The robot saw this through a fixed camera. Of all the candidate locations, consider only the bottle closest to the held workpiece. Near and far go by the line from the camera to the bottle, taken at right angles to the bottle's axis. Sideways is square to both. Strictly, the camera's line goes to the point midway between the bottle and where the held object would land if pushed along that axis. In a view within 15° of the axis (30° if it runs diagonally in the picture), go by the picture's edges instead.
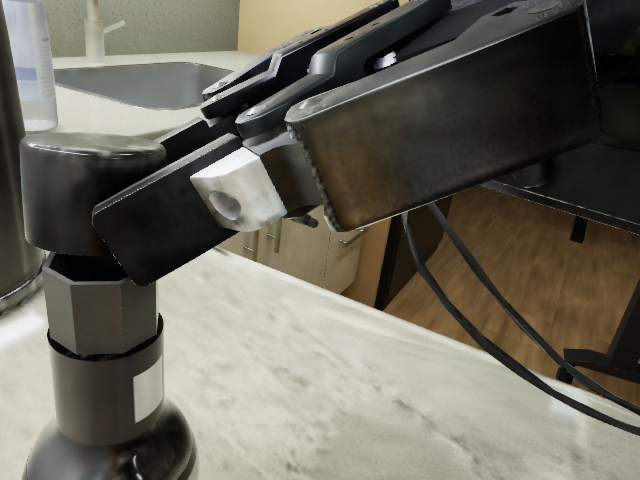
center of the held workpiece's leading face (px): (99, 235)
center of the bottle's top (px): (103, 258)
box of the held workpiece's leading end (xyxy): [25, 217, 166, 257]
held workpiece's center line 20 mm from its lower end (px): (97, 158)
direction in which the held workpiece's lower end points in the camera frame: [-0.11, 0.95, 0.30]
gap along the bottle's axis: 4.9 mm
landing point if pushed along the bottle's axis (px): (100, 251)
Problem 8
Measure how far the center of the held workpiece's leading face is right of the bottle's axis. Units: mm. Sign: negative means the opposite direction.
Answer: -0.6
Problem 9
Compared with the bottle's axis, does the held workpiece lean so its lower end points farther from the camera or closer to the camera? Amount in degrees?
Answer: closer, 8 degrees
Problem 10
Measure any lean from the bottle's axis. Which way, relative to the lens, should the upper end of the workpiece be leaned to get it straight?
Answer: Toward the lens
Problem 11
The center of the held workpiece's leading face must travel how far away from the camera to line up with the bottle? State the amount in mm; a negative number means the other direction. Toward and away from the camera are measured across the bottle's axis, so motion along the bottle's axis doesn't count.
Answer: -3.6
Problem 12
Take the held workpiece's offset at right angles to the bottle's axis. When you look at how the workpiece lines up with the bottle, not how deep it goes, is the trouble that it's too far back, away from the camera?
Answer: Yes
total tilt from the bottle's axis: 8 degrees
